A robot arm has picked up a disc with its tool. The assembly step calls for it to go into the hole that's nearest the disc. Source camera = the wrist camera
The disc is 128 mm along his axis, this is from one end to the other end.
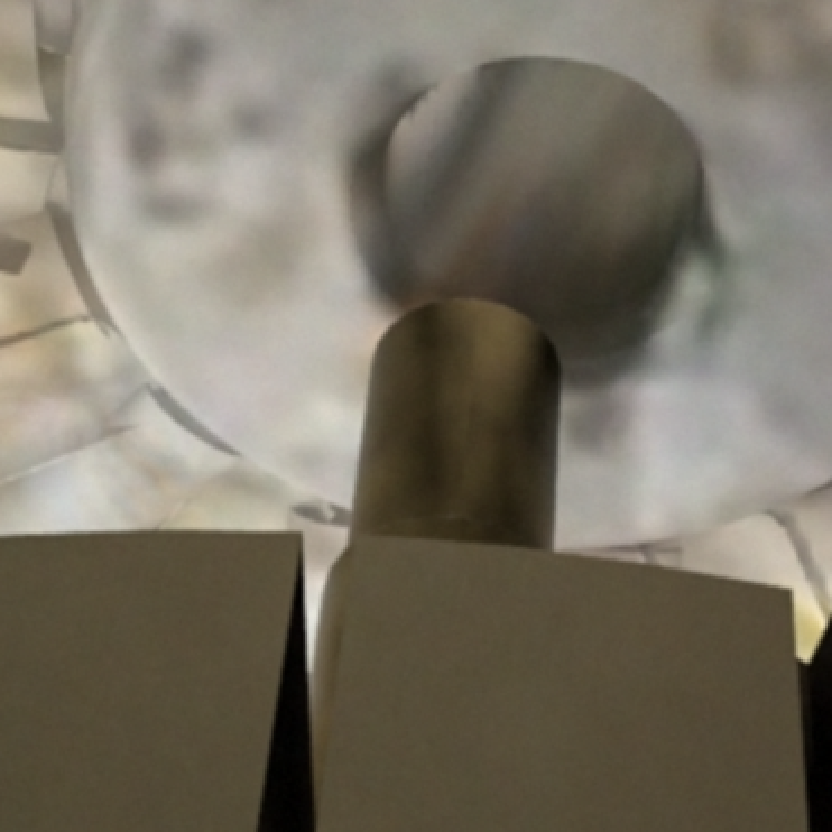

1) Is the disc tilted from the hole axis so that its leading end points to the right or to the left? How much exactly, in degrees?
left, 0.6°
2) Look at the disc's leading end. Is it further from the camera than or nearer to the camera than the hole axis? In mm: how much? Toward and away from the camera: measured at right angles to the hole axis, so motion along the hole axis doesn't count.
further, 11.4 mm
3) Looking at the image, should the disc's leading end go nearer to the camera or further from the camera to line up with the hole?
nearer
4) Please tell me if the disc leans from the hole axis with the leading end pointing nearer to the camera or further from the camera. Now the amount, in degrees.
further, 0.3°
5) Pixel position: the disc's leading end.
(466, 369)
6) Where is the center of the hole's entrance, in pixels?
(541, 216)
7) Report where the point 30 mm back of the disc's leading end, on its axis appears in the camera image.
(437, 703)
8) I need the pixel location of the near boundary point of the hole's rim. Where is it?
(556, 62)
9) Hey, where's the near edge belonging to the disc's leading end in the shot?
(472, 296)
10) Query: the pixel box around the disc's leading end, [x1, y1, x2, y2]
[371, 296, 561, 439]
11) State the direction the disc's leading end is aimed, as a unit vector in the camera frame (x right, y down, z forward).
[0.03, -0.62, 0.78]
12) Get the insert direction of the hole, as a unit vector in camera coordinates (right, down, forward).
[0.04, -0.62, 0.78]
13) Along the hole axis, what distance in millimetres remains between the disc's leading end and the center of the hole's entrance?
3.3 mm
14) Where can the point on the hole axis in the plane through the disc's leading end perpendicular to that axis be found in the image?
(538, 247)
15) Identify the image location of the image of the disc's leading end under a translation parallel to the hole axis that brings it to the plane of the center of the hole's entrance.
(470, 338)
